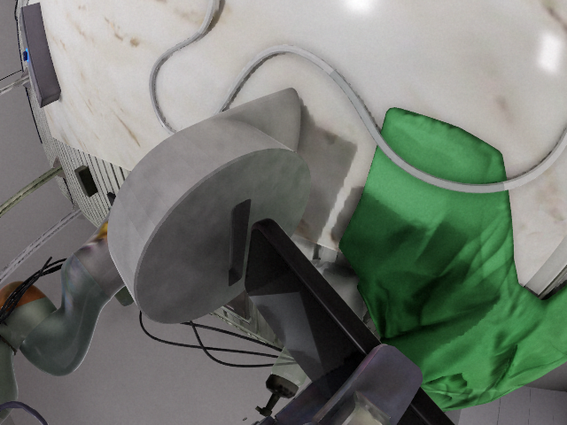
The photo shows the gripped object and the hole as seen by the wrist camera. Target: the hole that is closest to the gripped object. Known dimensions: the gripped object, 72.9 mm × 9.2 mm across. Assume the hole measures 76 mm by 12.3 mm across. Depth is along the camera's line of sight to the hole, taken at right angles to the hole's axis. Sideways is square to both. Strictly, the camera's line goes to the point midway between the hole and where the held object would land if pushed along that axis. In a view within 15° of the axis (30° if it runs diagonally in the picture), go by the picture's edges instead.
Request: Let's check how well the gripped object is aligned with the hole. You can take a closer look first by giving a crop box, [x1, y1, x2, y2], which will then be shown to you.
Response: [190, 130, 460, 400]
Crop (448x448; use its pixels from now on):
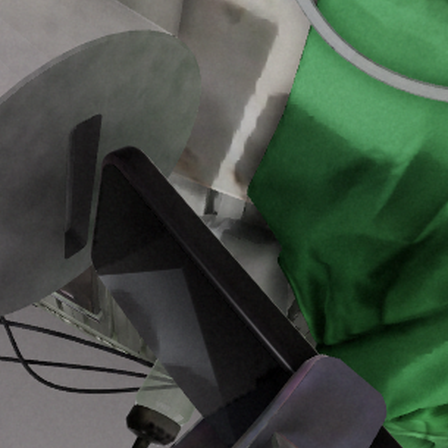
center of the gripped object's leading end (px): (103, 208)
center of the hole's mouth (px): (79, 200)
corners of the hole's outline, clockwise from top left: (69, 128), (102, 111), (86, 245), (64, 261)
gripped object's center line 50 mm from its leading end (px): (192, 325)
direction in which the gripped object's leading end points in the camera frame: [-0.58, -0.65, 0.49]
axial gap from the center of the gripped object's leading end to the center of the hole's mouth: 8 mm
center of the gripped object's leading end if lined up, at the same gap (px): (93, 214)
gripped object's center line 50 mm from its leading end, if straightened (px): (212, 308)
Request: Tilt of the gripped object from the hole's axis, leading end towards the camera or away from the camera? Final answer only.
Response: away
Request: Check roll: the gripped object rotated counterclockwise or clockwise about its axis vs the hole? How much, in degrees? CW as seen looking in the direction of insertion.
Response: counterclockwise, 1 deg
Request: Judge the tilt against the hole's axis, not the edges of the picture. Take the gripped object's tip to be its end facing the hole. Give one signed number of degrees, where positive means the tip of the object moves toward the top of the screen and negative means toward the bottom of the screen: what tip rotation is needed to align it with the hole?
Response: -9
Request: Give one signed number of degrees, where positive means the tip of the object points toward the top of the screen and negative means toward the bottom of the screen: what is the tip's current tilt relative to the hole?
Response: 9
